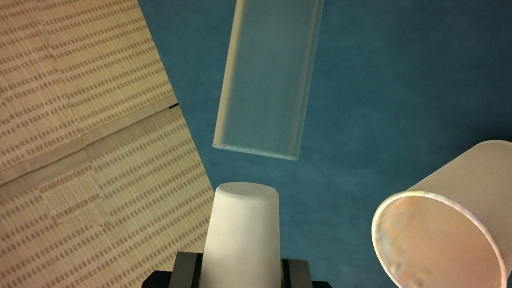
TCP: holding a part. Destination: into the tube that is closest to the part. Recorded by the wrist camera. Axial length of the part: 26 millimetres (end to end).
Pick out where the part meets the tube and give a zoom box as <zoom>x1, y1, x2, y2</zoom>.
<zoom>170, 68, 390, 288</zoom>
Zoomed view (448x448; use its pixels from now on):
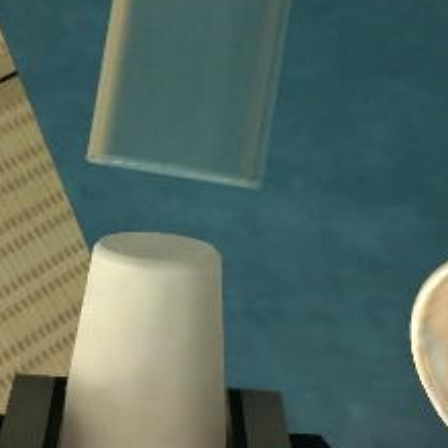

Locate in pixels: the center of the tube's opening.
(173, 175)

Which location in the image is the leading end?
(157, 245)

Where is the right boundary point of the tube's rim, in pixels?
(251, 188)

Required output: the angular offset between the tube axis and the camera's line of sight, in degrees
89.9 degrees

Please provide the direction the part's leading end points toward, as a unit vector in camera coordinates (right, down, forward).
[0.08, -0.98, -0.16]

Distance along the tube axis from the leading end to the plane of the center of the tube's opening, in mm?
8.5 mm

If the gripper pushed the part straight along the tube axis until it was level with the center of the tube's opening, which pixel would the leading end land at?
(169, 175)

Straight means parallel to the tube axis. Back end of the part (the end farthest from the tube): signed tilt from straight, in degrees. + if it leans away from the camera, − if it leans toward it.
10.2°

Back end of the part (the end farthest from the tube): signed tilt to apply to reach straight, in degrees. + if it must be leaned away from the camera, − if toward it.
-10.2°

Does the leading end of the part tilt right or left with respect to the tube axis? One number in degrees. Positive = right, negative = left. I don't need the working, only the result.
-4.4

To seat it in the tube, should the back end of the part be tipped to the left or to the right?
left
